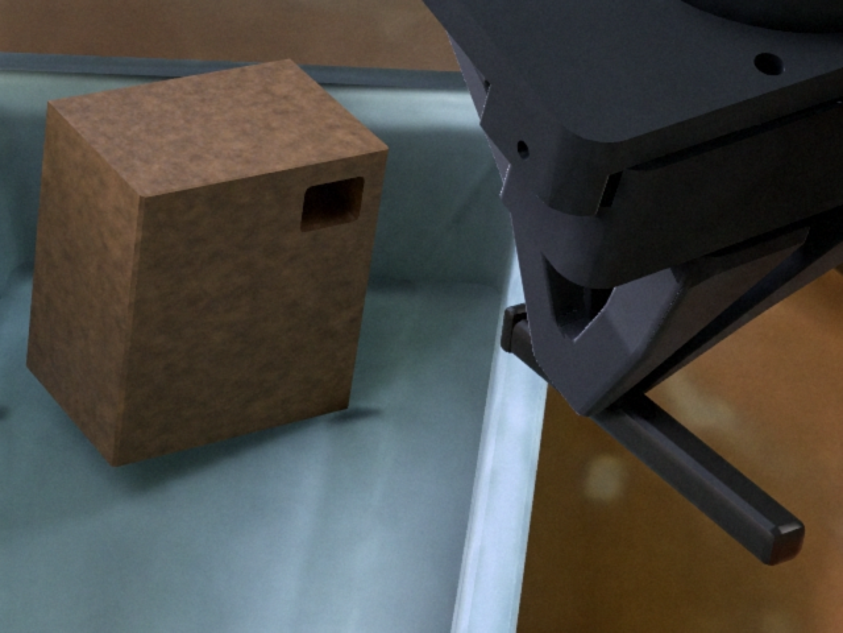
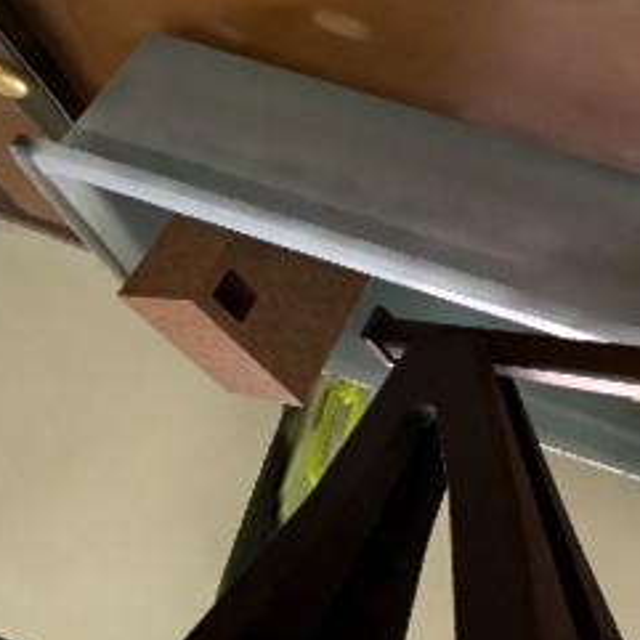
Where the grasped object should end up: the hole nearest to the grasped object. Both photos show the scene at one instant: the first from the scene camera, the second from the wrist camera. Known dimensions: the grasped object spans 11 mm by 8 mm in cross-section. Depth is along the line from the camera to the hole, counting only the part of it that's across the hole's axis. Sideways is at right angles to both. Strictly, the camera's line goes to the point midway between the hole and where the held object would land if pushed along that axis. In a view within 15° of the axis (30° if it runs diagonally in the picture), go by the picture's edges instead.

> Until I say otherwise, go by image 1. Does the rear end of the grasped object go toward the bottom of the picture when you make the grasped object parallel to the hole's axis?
Yes

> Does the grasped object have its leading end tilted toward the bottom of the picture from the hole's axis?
Yes

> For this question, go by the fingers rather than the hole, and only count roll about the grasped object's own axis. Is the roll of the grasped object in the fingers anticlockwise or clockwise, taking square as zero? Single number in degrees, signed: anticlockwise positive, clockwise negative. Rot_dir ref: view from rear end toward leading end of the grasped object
-5.5

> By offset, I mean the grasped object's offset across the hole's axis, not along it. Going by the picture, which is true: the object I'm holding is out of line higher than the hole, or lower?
higher

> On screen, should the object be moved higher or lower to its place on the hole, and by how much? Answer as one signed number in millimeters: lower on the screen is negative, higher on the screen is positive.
-8.1 mm
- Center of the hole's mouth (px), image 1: (332, 204)
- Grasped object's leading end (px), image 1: (527, 319)
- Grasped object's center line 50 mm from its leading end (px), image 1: (720, 477)
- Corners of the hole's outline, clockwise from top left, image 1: (305, 187), (365, 175), (358, 220), (299, 233)
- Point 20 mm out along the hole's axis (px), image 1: (393, 261)
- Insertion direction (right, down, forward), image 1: [-0.54, -0.52, 0.66]
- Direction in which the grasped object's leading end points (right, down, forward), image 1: [-0.56, -0.48, 0.68]
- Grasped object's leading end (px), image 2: (379, 335)
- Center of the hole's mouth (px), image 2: (235, 296)
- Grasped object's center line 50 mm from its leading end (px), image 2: (620, 369)
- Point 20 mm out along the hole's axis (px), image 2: (288, 299)
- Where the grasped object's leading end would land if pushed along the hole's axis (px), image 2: (211, 319)
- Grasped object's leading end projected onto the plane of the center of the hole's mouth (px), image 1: (349, 157)

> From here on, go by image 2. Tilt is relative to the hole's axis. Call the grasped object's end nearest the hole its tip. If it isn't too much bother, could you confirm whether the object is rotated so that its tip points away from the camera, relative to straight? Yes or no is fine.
Yes

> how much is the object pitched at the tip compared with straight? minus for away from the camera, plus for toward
-2.0°

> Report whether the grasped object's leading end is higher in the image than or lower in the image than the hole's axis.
Lower

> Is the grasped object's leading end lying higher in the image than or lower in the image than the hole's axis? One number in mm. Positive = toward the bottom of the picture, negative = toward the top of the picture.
6.4
